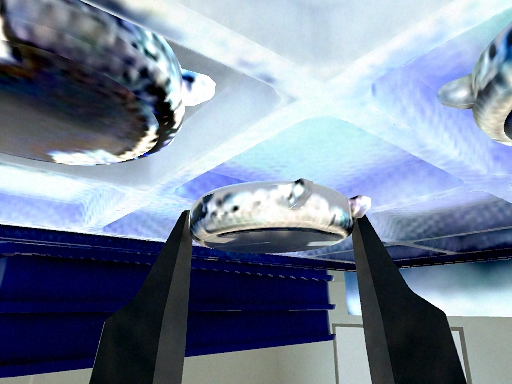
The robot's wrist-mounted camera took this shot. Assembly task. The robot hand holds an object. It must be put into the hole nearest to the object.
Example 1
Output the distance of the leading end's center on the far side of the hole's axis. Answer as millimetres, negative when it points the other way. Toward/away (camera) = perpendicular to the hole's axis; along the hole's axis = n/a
4.1
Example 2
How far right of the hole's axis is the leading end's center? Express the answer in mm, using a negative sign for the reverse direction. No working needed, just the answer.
-12.1
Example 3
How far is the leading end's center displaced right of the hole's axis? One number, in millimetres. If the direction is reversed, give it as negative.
-12.1
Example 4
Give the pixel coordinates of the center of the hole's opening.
(312, 190)
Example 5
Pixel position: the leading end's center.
(270, 200)
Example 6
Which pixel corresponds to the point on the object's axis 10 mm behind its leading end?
(271, 234)
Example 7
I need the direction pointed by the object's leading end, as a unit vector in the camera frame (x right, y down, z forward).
[-0.02, -0.95, 0.31]
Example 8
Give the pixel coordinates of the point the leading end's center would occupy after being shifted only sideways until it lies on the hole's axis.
(313, 194)
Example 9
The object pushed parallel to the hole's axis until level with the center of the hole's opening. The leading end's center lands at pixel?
(270, 195)
